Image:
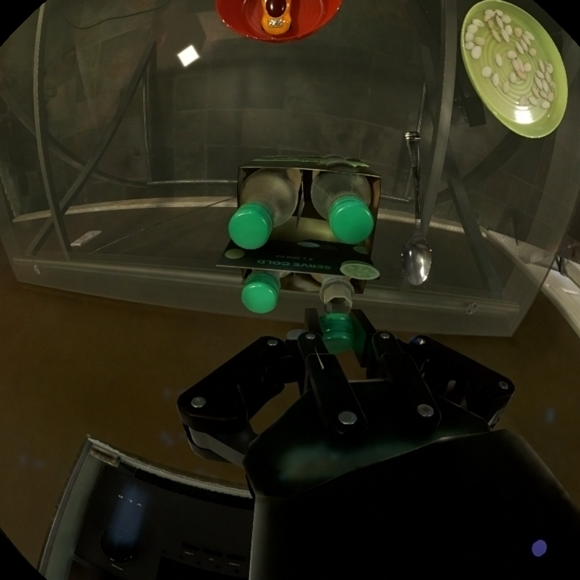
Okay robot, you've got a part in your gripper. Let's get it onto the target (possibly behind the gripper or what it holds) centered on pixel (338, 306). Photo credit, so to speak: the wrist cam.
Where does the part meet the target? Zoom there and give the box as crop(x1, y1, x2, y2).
crop(270, 270, 370, 370)
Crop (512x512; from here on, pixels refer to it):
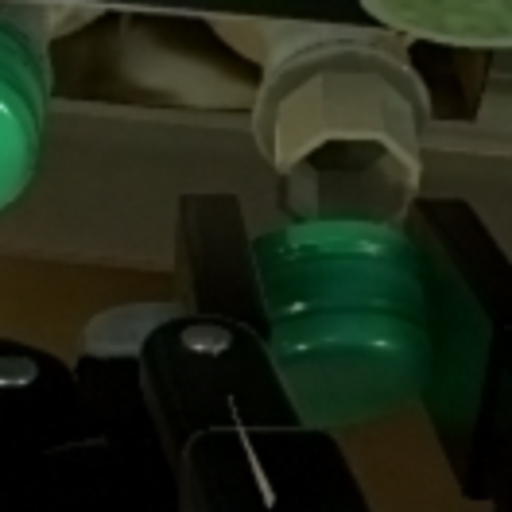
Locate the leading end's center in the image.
(319, 267)
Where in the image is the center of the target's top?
(347, 187)
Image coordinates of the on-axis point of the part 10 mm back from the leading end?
(326, 339)
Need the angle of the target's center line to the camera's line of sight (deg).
39
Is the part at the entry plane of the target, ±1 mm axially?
no
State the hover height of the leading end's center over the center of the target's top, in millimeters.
16
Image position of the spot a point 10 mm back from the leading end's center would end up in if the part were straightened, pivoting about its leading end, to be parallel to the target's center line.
(322, 323)
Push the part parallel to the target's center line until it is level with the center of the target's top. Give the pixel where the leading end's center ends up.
(315, 188)
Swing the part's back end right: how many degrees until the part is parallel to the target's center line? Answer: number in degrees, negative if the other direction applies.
-2
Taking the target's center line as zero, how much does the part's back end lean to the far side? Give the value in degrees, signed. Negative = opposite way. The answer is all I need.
+19
